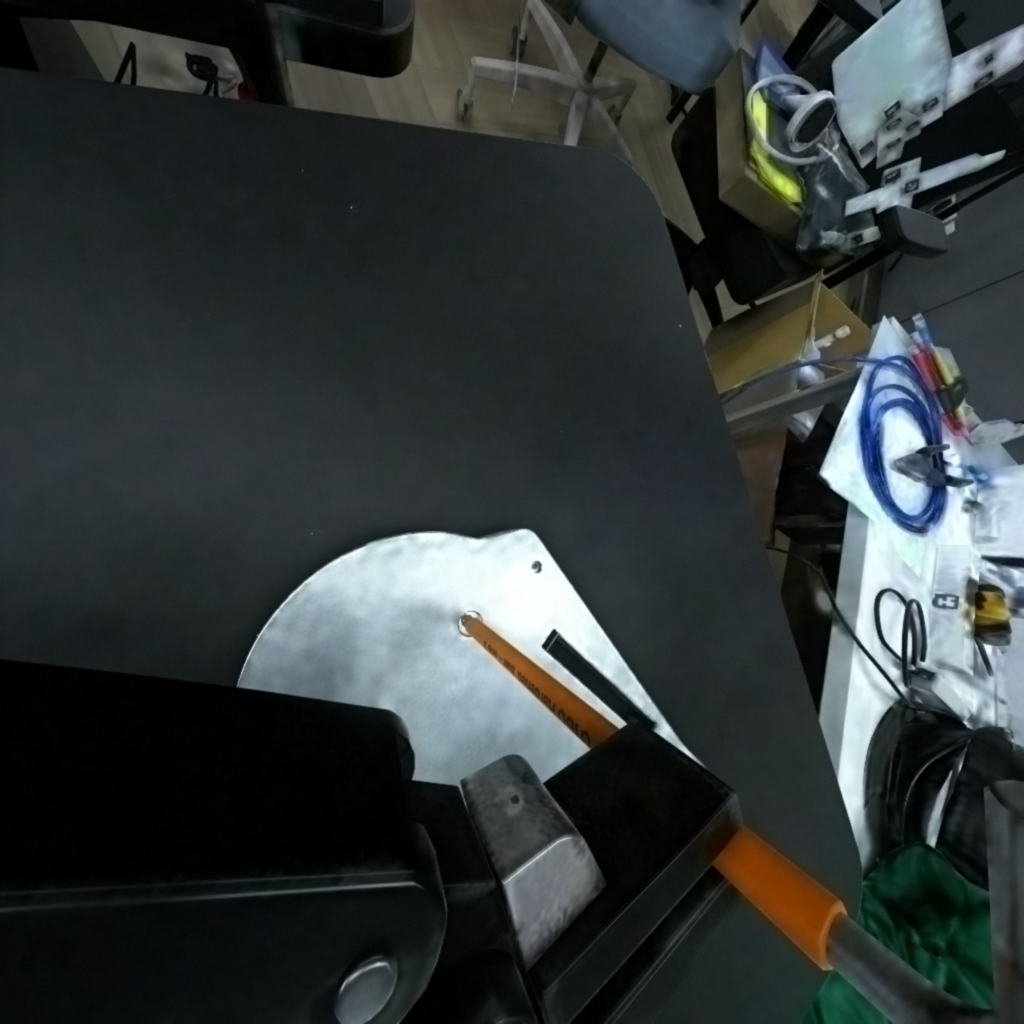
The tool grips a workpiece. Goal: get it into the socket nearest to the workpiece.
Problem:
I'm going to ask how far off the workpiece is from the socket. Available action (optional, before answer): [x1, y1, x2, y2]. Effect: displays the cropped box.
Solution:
[410, 580, 510, 680]
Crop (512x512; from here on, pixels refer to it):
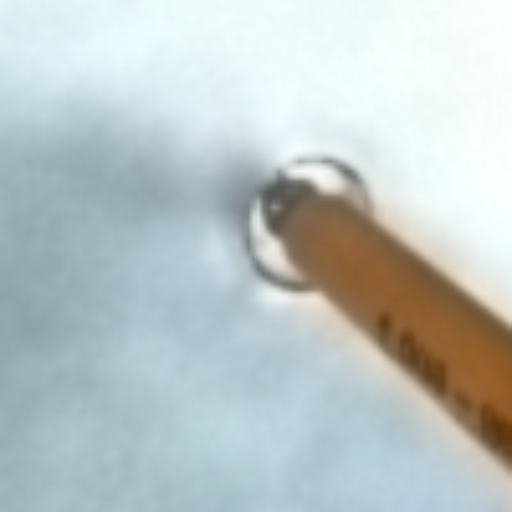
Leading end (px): (280, 198)
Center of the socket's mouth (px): (310, 224)
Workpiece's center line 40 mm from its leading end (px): (451, 344)
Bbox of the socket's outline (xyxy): [251, 162, 367, 286]
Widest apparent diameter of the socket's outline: 127 px
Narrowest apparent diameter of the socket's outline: 112 px
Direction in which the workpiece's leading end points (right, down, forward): [-0.46, 0.00, 0.89]
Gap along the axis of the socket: 0.6 mm
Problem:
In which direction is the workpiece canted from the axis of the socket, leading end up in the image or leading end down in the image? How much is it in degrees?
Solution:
Up, 5°
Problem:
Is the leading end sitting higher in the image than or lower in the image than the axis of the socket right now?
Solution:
Higher
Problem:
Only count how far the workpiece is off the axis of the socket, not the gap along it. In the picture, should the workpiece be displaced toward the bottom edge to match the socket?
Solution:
Yes
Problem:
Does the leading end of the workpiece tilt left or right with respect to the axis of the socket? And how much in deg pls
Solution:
Left, 5°
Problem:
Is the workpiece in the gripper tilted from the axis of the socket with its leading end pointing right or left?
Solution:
Left
